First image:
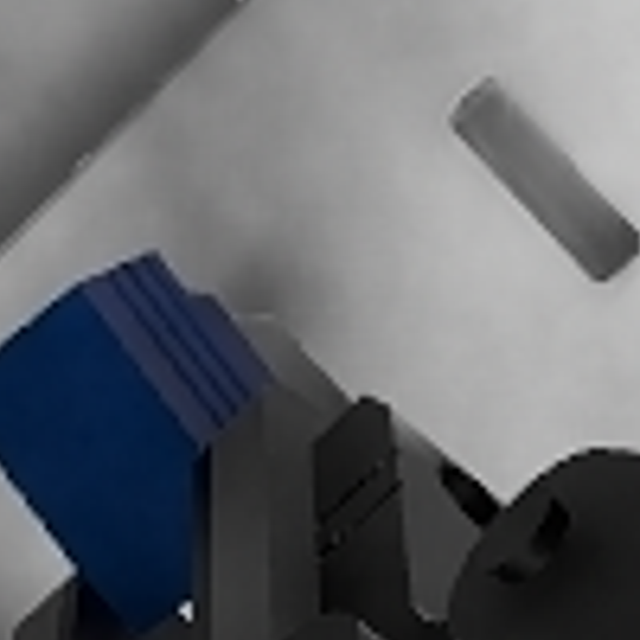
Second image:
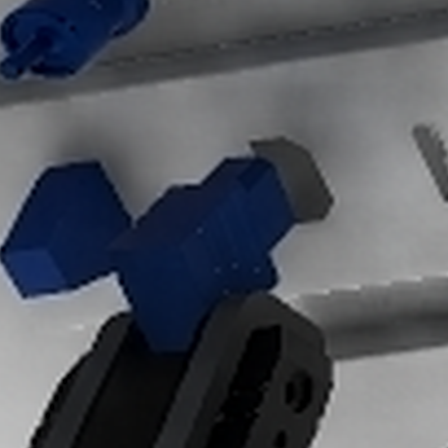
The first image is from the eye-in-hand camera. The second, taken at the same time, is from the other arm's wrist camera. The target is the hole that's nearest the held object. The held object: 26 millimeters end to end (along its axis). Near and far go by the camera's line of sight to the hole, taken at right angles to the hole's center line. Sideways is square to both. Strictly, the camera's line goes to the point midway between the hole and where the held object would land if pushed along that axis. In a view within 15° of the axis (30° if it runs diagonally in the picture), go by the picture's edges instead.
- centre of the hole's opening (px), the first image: x=277, y=417
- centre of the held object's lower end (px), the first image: x=222, y=394
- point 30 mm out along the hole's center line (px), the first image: x=150, y=505
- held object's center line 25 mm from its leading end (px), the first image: x=108, y=462
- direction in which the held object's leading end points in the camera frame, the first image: [0.36, -0.22, 0.91]
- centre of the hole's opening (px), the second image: x=295, y=180
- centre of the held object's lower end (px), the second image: x=263, y=194
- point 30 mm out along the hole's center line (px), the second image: x=184, y=300
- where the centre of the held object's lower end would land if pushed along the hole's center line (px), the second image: x=292, y=163
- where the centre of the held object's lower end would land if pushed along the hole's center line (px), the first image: x=255, y=373

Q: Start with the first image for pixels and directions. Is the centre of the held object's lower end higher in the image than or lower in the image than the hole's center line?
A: higher

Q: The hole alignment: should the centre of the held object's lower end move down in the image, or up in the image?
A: down

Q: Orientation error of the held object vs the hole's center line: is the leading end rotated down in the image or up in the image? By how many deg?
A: down, 1°

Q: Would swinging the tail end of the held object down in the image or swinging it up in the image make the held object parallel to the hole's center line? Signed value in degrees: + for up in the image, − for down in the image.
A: -1

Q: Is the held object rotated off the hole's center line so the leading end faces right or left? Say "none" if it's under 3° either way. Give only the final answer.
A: none

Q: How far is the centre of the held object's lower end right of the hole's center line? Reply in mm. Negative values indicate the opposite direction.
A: -1.8

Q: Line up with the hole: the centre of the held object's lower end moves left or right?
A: right

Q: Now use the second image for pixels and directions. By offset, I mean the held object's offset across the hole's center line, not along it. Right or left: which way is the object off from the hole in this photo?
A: It's off to the left.

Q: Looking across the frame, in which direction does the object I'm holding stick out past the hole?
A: To the left.
